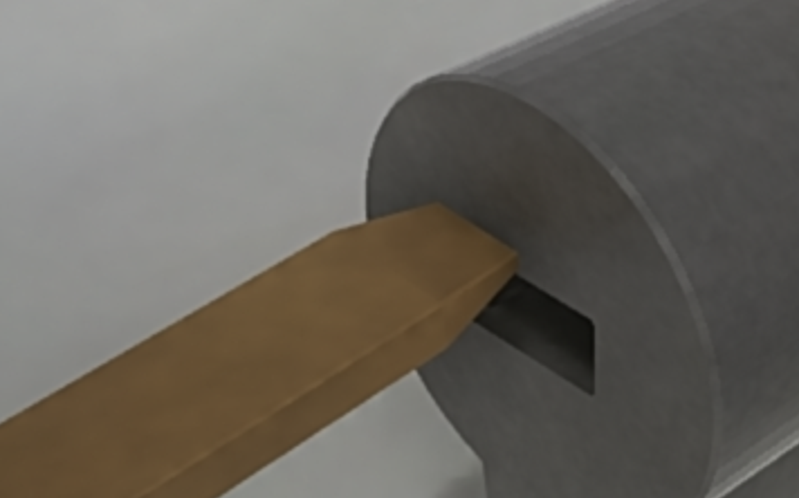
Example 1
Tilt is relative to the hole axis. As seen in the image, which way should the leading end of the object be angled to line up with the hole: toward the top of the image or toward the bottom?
bottom

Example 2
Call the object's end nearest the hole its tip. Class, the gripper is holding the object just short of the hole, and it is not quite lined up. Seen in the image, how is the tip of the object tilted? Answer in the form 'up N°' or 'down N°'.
up 3.9°

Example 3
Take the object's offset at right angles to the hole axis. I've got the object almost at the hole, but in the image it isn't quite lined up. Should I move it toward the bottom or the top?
bottom

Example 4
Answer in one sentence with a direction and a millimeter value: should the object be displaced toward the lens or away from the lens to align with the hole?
It should be displaced 3.2 mm away from the lens.

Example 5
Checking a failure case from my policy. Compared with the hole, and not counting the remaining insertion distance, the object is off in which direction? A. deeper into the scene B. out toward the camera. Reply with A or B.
B

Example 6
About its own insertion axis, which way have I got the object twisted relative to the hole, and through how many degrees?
Clockwise, through 2.8 degrees.

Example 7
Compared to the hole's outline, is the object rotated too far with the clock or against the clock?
with

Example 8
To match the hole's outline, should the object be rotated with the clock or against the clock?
against

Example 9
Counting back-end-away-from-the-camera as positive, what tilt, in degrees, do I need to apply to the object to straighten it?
-2.6 degrees

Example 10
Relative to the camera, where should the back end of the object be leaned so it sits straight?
Toward the camera

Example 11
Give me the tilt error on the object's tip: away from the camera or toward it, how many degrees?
Toward the camera, 2.6°
